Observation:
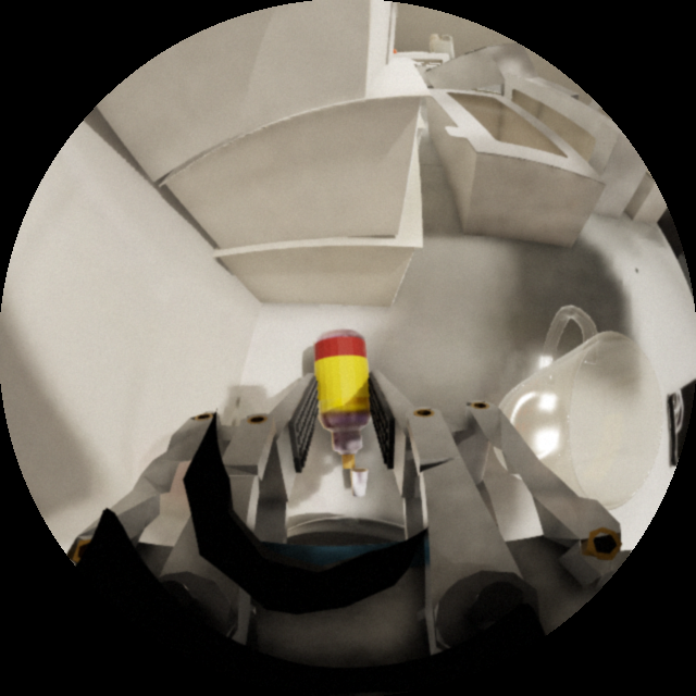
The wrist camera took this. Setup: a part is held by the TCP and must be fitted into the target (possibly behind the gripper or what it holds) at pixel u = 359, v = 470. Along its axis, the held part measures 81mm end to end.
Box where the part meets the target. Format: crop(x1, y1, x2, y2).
crop(300, 420, 410, 530)
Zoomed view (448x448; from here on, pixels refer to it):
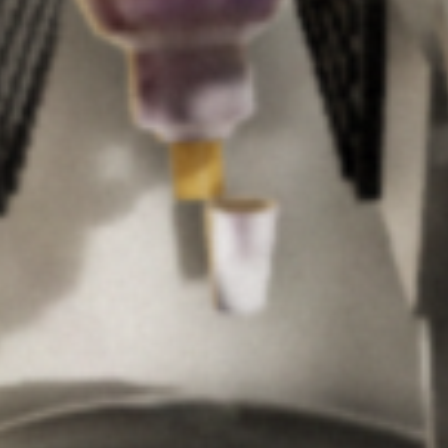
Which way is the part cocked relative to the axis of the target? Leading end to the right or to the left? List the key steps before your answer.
Leading end at (199, 194)
20 mm back along its center line: (189, 60)
If it were straight, that would be at (201, 60)
The difference has a component of 12.9 px to the left
At about 7.0 px/mm, that's 12.9 / 7.0 = 1.8 mm
Its back end leans asin(1.8 / 20) = 5° that way, so its leading end points to the right
=> Right
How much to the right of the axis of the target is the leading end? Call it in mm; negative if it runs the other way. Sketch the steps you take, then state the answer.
Leading end at (199, 194), target at (240, 205)
Gap along the axis ≈ 2.5 mm
Pushed straight in, it lands at (199, 210)
Its miss has a component of 41.0 px to the left
Scale that way ≈ 6.9 px/mm
Offset = 41.0 / 6.9 = 5.9 mm
=> -5.9
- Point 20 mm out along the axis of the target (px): (242, 75)
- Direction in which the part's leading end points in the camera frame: [0.08, 0.95, -0.29]
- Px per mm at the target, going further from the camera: 1.6
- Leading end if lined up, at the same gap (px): (241, 189)
